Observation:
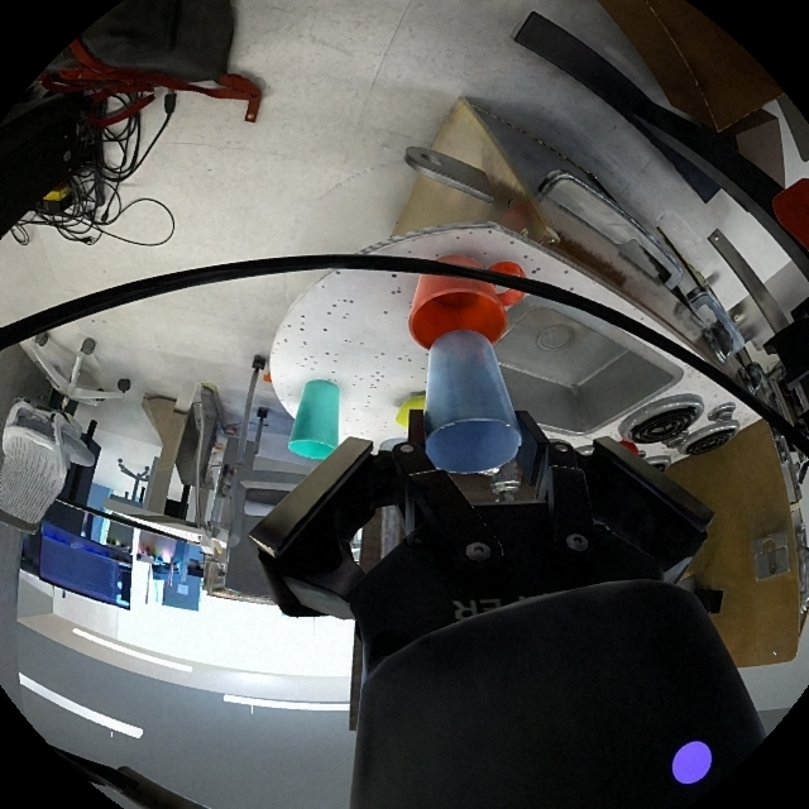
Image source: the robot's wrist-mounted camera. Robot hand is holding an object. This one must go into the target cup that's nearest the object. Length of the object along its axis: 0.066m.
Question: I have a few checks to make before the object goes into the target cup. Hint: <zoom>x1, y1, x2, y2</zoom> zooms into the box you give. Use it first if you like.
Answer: <zoom>330, 230, 580, 480</zoom>
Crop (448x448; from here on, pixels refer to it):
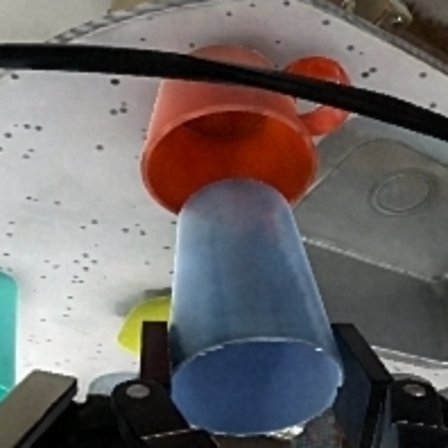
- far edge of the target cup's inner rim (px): [234, 221]
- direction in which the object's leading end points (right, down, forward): [0.03, -0.78, 0.62]
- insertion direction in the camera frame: [0.03, -0.88, 0.48]
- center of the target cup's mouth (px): [230, 172]
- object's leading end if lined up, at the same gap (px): [232, 200]
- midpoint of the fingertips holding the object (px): [247, 344]
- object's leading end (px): [234, 221]
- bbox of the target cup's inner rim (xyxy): [147, 111, 310, 221]
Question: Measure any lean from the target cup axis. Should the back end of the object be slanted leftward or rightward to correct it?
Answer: It should be slanted leftward.
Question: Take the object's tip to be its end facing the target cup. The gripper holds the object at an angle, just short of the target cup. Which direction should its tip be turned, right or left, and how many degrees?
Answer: Right, 2 degrees
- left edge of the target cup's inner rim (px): [148, 179]
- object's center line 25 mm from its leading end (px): [242, 277]
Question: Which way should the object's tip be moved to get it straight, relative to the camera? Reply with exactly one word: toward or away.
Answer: toward
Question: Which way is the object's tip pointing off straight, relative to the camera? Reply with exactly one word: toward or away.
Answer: away
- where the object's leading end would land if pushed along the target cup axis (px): [232, 193]
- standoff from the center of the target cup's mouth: 11.9 mm
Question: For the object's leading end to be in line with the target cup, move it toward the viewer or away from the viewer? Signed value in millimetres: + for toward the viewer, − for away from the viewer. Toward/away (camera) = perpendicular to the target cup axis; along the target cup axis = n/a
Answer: 11.2
